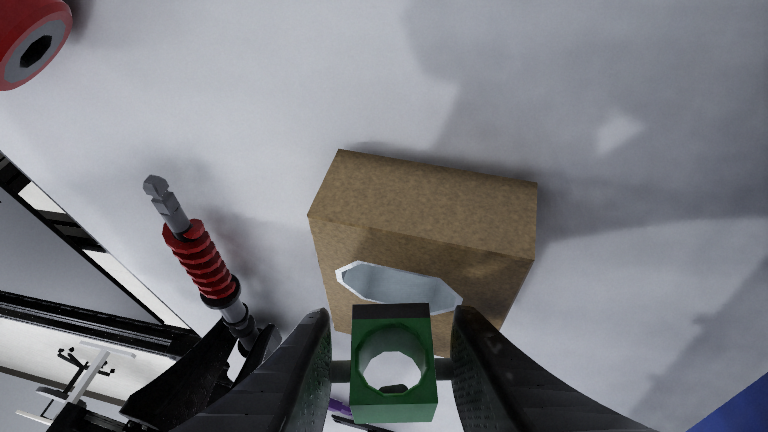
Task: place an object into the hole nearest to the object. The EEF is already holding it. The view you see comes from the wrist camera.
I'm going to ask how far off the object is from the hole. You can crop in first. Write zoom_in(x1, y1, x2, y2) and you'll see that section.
zoom_in(330, 202, 560, 432)
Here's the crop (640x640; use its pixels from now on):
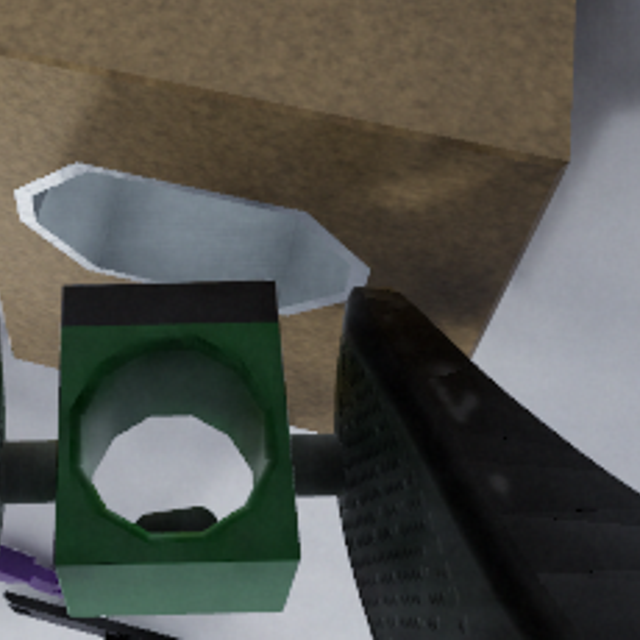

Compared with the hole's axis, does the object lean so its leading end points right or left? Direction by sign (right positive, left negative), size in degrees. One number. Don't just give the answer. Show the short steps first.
Leading end at (168, 321)
20 mm back along its center line: (174, 510)
If it were straight, that would be at (120, 503)
The difference has a component of 54.1 px right
At about 10.15 px/mm, that's 54.1 / 10.15 = 5.3 mm
Its rear end leans asin(5.3 / 20) = 15° that way, so its leading end points left
Final answer: -15
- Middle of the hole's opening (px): (187, 243)
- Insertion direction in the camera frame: [0.25, -0.75, 0.61]
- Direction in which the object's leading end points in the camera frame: [-0.02, -0.78, 0.62]
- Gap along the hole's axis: 10.0 mm
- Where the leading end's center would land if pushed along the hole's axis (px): (189, 242)
